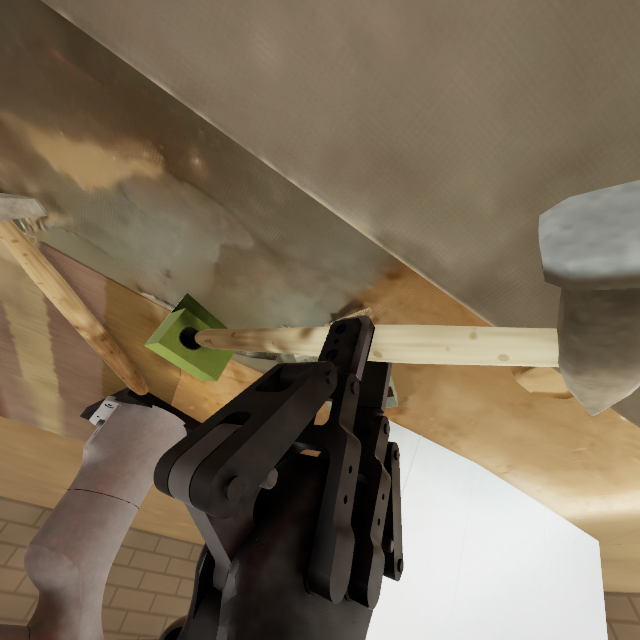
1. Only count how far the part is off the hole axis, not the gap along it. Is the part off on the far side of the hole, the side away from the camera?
Yes
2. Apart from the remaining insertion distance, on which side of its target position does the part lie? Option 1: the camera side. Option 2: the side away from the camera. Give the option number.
2
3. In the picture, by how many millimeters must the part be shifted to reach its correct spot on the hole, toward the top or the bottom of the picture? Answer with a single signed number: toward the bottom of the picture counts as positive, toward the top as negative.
-1.7 mm
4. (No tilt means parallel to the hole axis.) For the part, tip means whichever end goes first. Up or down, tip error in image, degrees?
Up 5°
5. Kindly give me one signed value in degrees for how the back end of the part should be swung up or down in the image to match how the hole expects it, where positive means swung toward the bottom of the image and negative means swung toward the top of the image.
-5°
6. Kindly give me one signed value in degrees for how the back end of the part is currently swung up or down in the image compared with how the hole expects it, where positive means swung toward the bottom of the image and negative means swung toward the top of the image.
+5°
